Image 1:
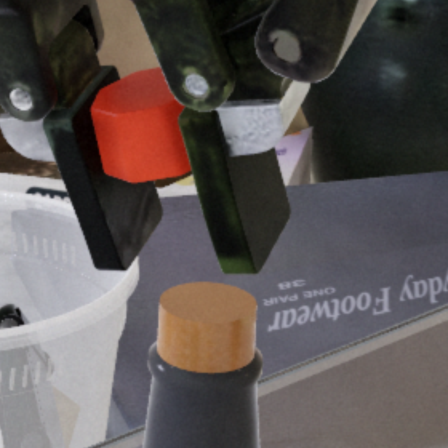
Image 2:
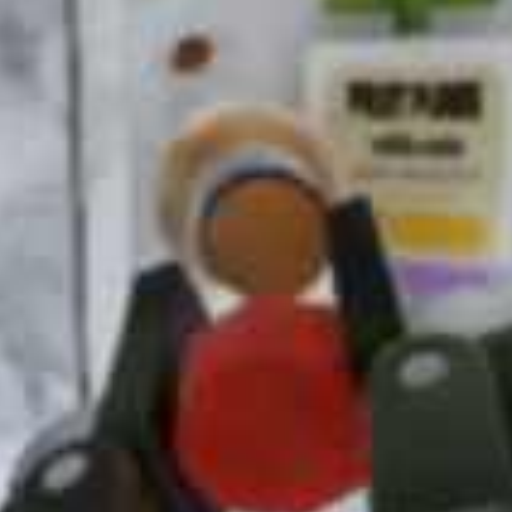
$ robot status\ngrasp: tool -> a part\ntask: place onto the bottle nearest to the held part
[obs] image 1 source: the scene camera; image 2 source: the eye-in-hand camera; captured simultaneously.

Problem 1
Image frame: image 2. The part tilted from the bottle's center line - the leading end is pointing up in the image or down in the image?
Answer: Up
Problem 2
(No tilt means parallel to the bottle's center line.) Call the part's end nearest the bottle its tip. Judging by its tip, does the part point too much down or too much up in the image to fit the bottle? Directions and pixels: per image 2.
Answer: up
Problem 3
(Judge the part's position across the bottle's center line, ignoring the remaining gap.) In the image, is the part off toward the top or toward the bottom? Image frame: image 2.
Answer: Bottom
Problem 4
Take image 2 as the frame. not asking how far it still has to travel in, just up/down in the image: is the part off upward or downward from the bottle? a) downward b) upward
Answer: a
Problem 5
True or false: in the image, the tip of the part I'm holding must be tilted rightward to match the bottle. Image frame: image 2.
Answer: False
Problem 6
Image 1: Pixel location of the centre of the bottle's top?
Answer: x=208, y=301
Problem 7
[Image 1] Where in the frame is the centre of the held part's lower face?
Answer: x=165, y=154
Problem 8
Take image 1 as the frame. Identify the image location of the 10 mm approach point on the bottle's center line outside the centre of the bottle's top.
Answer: x=210, y=258
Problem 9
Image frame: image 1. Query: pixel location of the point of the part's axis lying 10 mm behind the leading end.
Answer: x=153, y=107
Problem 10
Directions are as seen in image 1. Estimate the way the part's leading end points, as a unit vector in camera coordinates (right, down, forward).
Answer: [0.30, 0.85, 0.43]
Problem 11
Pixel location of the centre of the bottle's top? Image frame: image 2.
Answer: x=271, y=245
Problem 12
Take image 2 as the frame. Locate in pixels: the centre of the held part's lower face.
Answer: x=280, y=379
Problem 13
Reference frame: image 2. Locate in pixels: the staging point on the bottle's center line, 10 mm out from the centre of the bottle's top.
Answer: x=278, y=255
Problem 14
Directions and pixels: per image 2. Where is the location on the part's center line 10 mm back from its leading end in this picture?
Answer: x=278, y=425
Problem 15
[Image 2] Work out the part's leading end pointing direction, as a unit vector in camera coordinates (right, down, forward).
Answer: [0.01, -0.44, 0.90]
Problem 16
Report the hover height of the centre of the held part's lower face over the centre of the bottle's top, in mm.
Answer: 35 mm
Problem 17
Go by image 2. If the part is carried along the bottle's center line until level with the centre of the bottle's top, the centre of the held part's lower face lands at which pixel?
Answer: x=257, y=313
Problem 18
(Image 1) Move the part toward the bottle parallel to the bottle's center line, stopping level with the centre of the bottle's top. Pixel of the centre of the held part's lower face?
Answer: x=159, y=312
